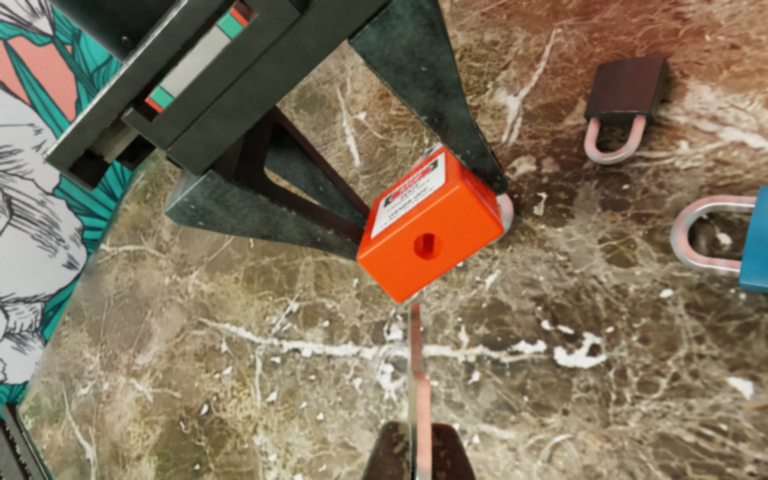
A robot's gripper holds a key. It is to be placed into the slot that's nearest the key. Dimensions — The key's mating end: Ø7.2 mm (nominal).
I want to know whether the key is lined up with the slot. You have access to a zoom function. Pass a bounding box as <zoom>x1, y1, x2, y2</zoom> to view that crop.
<zoom>320, 200, 540, 420</zoom>
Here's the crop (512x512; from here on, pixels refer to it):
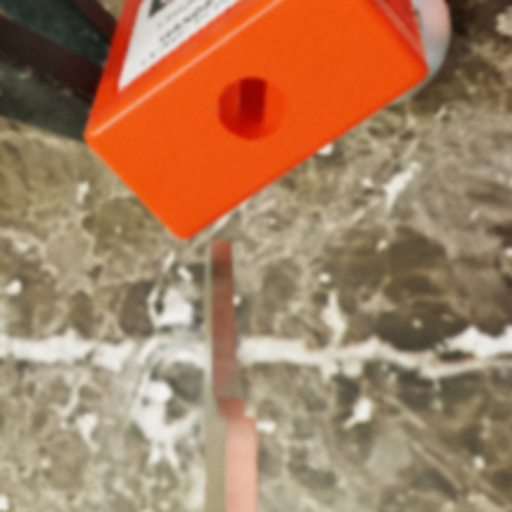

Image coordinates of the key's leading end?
[217, 255]

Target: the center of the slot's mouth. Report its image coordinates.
[251, 108]

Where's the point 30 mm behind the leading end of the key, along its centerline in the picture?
[222, 460]

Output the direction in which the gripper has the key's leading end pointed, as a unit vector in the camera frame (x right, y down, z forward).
[0.03, -0.44, 0.90]

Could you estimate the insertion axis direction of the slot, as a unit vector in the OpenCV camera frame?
[0.09, -0.43, 0.90]

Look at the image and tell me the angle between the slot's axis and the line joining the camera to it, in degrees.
26.5°

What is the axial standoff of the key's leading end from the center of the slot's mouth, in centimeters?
2.86 cm

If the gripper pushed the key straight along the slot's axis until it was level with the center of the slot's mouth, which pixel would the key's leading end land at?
[227, 126]

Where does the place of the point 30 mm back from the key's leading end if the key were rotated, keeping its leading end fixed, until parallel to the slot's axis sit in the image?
[200, 459]

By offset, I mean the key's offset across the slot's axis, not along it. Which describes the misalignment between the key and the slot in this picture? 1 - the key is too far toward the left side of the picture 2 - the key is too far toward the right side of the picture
1

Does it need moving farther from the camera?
No.

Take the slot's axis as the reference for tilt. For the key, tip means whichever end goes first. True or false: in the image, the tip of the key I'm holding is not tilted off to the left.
False

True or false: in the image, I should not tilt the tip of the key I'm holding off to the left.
True

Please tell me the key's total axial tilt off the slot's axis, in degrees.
3.4°
